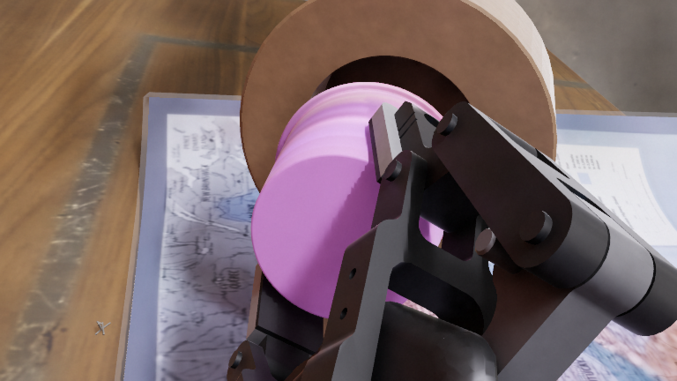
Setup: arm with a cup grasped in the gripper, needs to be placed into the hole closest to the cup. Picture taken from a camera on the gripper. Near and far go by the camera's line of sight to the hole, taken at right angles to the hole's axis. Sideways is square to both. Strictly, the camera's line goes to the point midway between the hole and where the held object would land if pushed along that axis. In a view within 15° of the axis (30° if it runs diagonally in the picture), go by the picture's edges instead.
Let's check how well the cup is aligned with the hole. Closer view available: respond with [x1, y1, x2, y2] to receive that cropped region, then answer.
[250, 0, 560, 310]
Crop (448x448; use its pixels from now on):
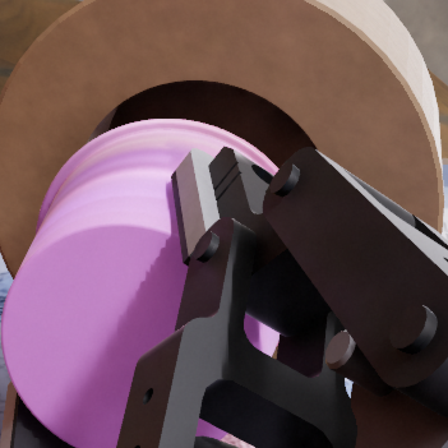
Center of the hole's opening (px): [200, 211]
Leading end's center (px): [172, 255]
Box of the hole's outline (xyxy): [73, 80, 334, 326]
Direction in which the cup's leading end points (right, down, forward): [0.20, -0.36, 0.91]
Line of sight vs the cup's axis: 22°
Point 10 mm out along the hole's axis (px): [192, 226]
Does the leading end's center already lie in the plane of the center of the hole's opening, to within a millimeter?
No
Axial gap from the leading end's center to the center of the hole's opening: 20.0 mm
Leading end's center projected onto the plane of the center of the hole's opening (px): [188, 222]
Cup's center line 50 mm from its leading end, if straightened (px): [116, 360]
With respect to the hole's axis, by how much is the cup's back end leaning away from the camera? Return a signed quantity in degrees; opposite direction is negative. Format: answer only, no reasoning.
-6
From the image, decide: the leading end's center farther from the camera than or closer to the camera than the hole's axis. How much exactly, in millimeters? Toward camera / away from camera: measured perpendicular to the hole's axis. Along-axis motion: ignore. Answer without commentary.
Farther, 4.5 mm
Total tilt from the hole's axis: 6°
